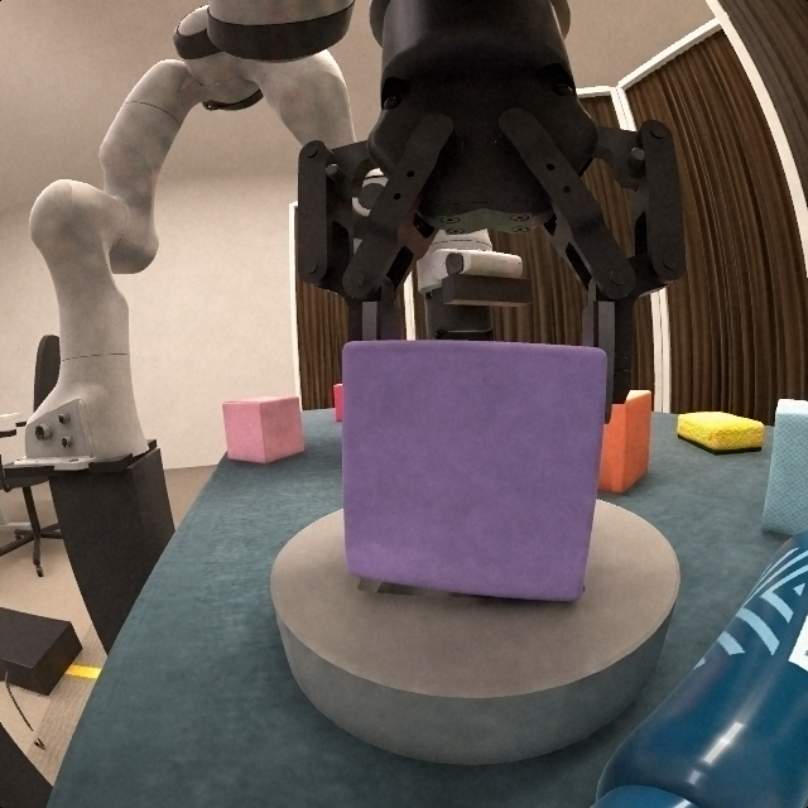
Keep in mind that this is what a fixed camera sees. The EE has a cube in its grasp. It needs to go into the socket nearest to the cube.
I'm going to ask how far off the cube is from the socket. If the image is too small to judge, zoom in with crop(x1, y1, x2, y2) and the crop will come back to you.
crop(220, 280, 710, 770)
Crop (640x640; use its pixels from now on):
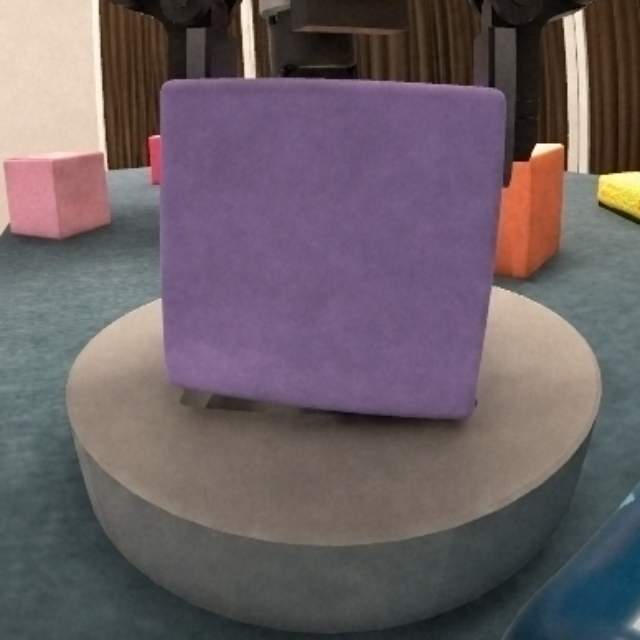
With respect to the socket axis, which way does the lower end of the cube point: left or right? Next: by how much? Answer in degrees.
left, 4 degrees
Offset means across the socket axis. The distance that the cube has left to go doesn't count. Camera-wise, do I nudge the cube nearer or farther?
farther
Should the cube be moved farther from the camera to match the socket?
Yes
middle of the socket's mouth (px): (334, 346)
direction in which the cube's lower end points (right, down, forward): [-0.01, 0.99, 0.10]
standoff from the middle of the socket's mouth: 3.9 mm
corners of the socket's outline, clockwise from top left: (239, 300), (437, 298), (481, 409), (176, 405)
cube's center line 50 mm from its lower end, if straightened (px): (330, 166)
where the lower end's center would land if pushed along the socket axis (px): (333, 357)
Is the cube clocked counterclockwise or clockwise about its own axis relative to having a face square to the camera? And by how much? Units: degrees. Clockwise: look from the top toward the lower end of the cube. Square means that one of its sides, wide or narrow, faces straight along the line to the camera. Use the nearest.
clockwise, 5 degrees
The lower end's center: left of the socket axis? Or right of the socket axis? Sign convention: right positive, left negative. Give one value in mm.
-0.2
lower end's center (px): (333, 345)
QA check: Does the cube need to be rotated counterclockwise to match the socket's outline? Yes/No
Yes
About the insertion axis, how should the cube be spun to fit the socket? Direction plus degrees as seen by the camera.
CCW 4°
